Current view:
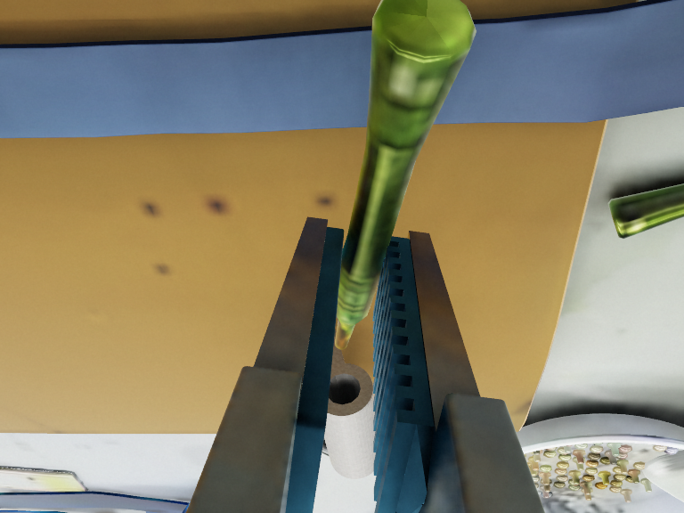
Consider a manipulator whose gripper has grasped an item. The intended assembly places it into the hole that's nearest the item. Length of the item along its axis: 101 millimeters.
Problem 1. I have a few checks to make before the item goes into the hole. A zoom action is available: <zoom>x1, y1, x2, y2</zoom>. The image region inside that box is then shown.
<zoom>230, 250, 430, 450</zoom>
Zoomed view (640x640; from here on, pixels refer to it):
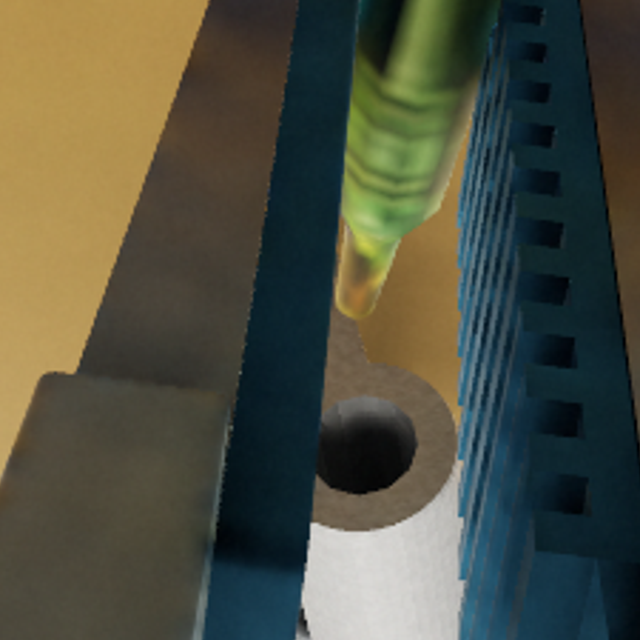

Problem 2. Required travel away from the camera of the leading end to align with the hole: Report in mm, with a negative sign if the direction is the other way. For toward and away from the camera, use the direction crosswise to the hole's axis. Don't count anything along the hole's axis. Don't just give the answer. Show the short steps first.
Leading end at [356, 298], hole at [362, 444]
Gap along the axis ≈ 14.3 mm
Pushed straight in, it lands at [373, 398]
Its miss has a component of 42.9 px further from the camera
Scale that way ≈ 10.75 px/mm
Offset = 42.9 / 10.75 = 4.0 mm
=> -4.0

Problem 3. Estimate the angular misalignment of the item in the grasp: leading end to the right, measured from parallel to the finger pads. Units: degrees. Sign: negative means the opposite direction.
0

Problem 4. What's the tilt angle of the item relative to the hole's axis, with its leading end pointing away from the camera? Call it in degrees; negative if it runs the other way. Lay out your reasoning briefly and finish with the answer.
Leading end at [356, 298]
30 mm back along its center line: [396, 145]
If it were straight, that would be at [310, 36]
The difference has a component of 105.4 px nearer to the camera
At about 11.82 px/mm, that's 105.4 / 11.82 = 8.9 mm
Its back end leans asin(8.9 / 30) = 17° that way, so its leading end points further from the camera
=> 17

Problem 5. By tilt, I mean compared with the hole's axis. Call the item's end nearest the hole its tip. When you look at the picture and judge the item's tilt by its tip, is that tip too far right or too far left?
The tip is too far left.

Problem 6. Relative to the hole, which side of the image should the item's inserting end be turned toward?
Right

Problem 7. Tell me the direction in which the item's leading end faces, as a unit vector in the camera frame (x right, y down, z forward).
[-0.08, 0.45, 0.89]
